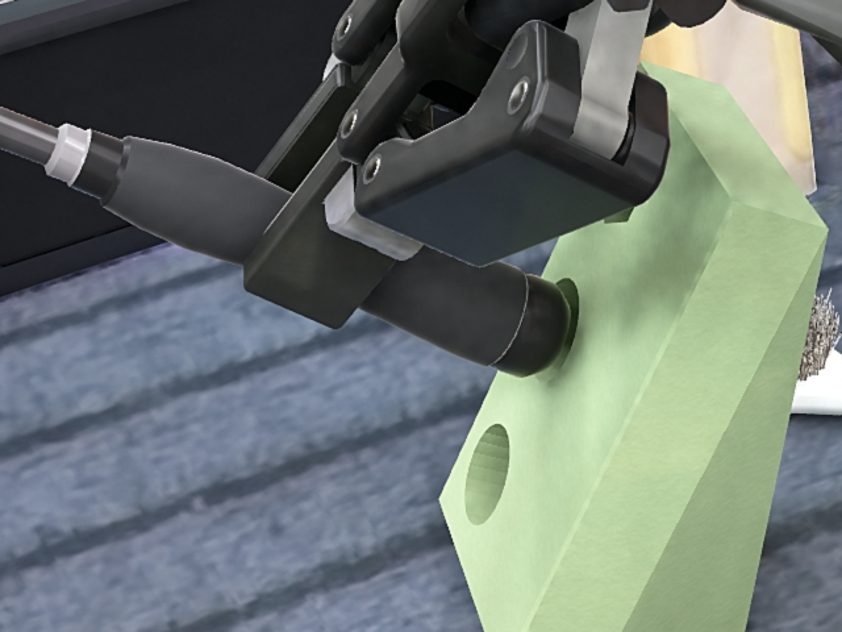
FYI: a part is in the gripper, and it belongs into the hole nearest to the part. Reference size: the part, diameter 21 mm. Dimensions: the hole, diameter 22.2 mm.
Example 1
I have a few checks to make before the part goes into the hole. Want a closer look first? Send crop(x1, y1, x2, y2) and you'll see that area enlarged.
crop(310, 140, 610, 440)
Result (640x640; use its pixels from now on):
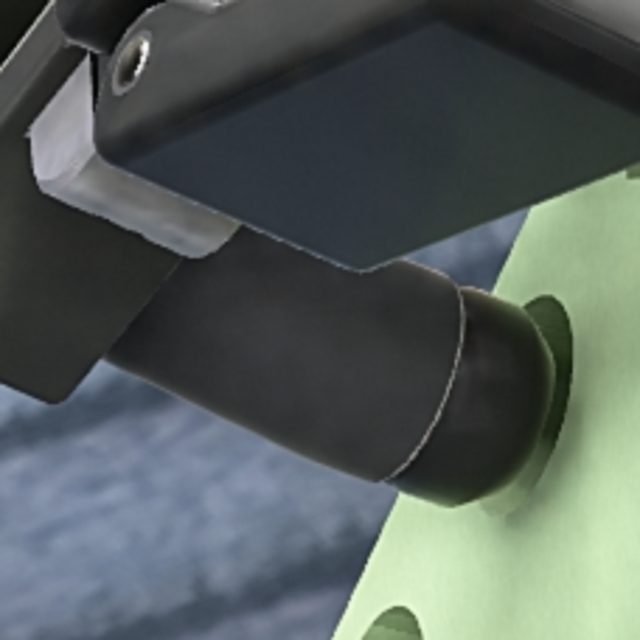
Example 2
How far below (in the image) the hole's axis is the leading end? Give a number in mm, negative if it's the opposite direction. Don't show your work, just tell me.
1.5
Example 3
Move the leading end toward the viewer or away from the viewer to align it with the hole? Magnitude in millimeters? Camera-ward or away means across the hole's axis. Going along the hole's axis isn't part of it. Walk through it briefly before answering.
Leading end at x=525, y=423, hole at x=520, y=406
Gap along the axis ≈ 1.7 mm
Pushed straight in, it lands at x=540, y=427
Its miss has a component of 25.1 px toward the viewer
Scale that way ≈ 4.04 px/mm
Offset = 25.1 / 4.04 = 6.2 mm
Answer: Away, 6.2 mm
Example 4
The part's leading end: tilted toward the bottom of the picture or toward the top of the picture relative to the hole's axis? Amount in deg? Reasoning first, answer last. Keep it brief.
Leading end at x=525, y=423
30 mm back along its center line: x=251, y=320
If it were straight, that would be at x=241, y=348
The difference has a component of 29.8 px toward the top of the picture
At about 10.63 px/mm, that's 29.8 / 10.63 = 2.8 mm
Its rear end leans asin(2.8 / 30) = 5° that way, so its leading end points toward the bottom of the picture
Answer: Down, 5°
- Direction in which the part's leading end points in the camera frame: [0.88, 0.33, 0.35]
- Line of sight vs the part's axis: 66°
